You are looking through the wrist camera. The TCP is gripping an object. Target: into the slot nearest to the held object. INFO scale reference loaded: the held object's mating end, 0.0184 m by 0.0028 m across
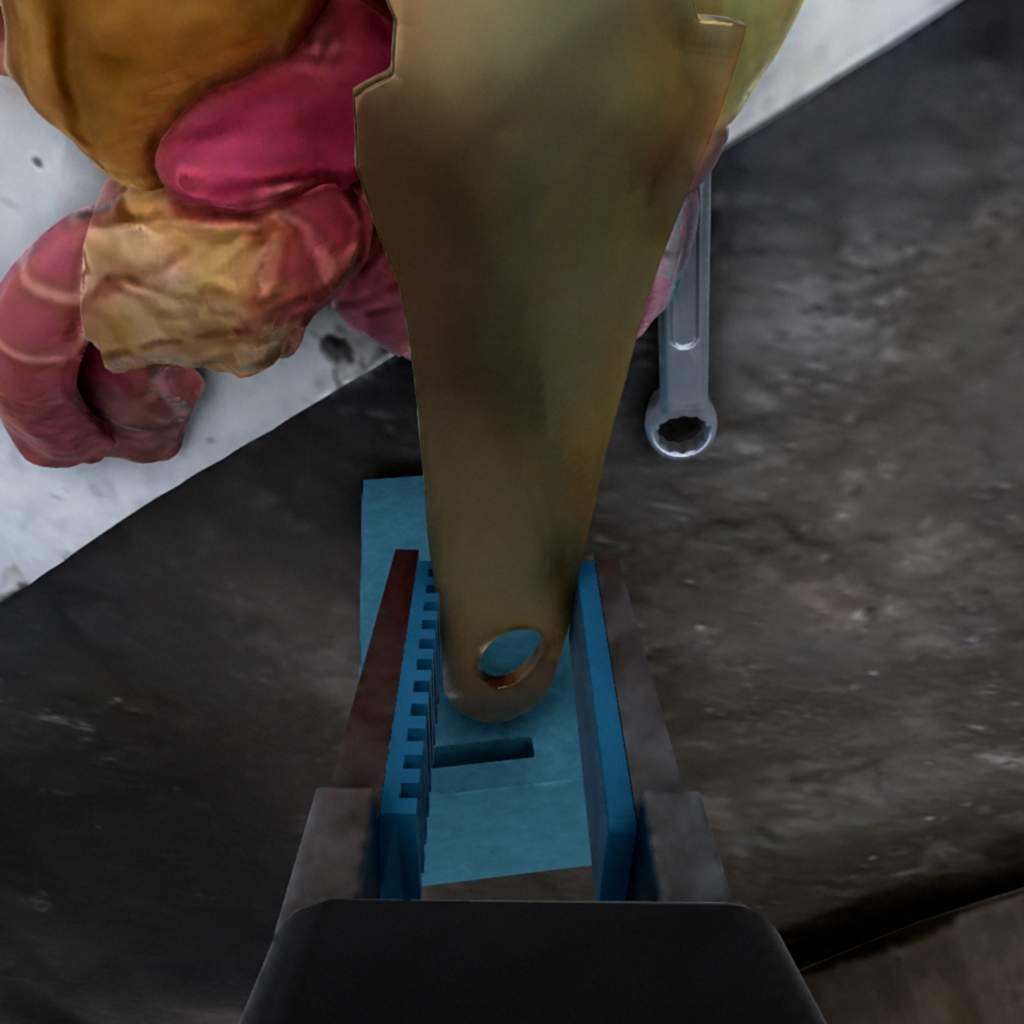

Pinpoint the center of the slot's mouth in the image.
[477, 752]

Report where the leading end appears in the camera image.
[496, 716]

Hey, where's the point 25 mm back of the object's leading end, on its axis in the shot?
[500, 622]

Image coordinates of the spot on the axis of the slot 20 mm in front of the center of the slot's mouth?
[475, 684]

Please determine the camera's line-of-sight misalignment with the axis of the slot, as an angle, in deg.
32.3

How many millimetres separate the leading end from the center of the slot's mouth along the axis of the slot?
7.7 mm

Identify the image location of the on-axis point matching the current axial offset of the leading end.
[476, 727]

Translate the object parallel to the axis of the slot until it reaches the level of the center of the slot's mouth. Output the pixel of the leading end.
[497, 741]

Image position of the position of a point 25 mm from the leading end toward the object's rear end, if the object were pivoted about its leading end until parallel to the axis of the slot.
[495, 622]

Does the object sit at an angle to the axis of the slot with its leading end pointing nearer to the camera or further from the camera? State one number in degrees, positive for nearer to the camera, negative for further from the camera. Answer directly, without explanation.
-0.2

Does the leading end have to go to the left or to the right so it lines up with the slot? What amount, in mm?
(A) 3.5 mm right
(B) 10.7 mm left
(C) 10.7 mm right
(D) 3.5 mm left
D

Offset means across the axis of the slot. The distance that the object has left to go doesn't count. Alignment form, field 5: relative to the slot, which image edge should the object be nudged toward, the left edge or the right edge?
Left edge

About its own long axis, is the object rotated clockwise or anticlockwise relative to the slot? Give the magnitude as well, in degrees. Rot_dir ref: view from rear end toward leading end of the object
1.1° anticlockwise

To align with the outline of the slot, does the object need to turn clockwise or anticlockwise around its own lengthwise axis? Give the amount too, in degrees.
1.1° clockwise

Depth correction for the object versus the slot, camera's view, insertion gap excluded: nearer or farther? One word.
nearer

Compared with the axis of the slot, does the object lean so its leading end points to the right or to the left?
left

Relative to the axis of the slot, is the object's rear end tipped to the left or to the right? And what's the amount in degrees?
1.9° right
